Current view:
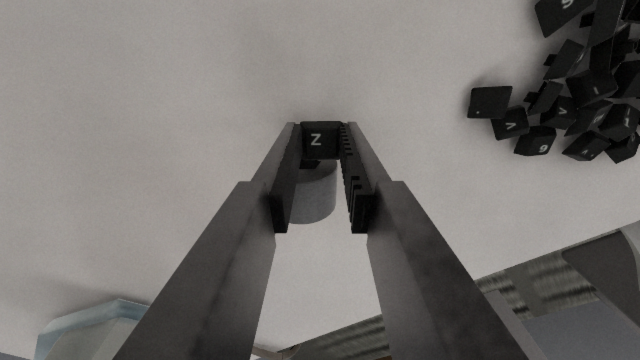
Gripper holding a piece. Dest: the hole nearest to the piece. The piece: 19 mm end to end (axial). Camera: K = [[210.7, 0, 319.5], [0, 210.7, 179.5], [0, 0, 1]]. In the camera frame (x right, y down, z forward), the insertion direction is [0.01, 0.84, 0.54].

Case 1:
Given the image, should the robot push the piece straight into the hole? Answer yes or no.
No. Move the piece 9.7 mm left and 4.6 mm away from the camera. Then slide it straight in.
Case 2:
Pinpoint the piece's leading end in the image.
(321, 161)
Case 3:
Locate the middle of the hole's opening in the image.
(301, 162)
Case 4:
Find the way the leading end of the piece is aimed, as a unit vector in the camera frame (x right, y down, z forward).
[0.01, 0.84, 0.54]
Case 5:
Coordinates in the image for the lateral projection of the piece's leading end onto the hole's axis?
(300, 157)
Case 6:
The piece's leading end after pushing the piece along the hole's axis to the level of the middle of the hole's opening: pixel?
(321, 166)
